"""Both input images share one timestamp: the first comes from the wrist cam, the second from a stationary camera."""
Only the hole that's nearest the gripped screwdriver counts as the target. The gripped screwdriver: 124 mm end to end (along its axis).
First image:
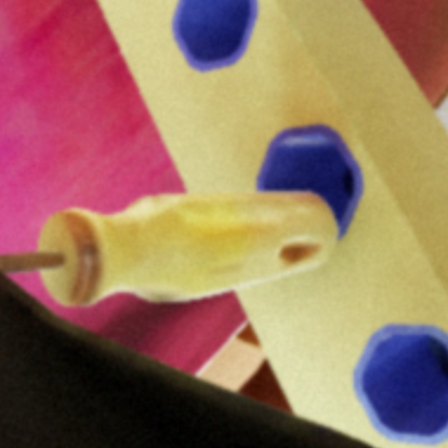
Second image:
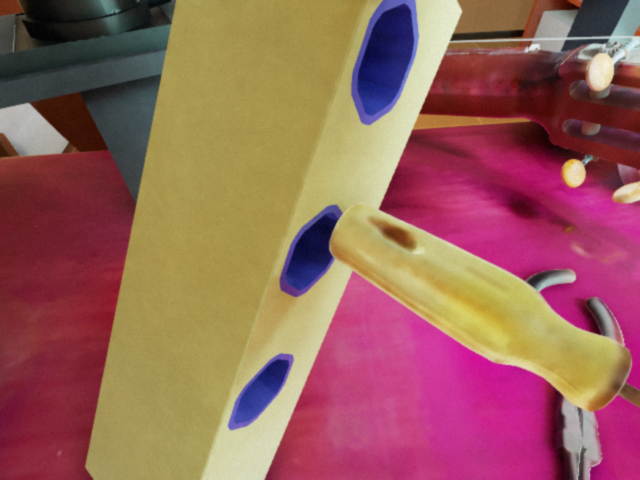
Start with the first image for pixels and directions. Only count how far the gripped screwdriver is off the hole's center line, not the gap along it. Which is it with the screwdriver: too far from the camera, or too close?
Too close to the camera, 2.1 mm.
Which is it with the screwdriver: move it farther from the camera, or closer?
Move it farther from the camera, 2.1 mm.
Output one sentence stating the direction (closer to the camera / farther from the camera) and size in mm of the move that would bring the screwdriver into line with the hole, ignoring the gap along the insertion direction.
Move it 2.1 mm farther from the camera.
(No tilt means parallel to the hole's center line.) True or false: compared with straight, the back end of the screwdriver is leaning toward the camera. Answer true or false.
false
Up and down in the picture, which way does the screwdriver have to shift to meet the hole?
Up
